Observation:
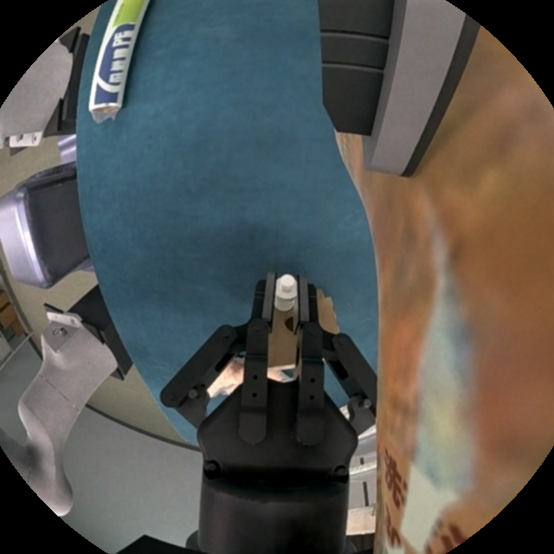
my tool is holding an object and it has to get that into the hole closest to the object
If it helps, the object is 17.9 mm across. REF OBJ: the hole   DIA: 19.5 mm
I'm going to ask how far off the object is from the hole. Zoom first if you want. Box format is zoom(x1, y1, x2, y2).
zoom(220, 240, 320, 340)
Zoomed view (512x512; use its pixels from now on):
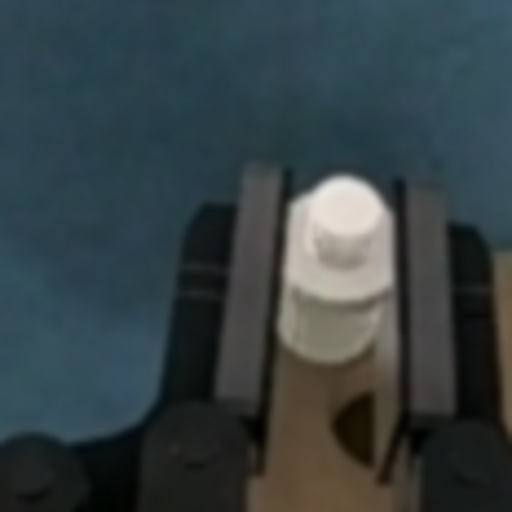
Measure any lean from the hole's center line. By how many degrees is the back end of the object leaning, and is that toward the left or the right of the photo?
4°, toward the right.
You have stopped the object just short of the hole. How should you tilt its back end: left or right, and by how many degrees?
Left, 4°
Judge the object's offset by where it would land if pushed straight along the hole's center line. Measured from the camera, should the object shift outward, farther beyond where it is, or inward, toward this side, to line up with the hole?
Inward
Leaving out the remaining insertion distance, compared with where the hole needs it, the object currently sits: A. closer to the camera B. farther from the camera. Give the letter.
B
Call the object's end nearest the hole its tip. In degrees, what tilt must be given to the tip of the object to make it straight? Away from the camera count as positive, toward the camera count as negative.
+8°
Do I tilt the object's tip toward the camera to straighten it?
No.
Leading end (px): (325, 320)
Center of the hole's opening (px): (390, 412)
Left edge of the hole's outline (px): (328, 406)
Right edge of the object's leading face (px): (376, 327)
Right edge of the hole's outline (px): (453, 418)
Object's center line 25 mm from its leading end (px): (343, 220)
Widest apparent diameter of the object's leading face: 102 px
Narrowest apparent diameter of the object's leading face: 86 px
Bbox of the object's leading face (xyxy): [274, 278, 376, 365]
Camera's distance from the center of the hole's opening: 17.9 cm
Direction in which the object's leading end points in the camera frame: [-0.07, 0.61, 0.79]
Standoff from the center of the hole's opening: 0.0168 m
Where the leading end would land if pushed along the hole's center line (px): (324, 361)
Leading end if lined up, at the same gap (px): (398, 375)
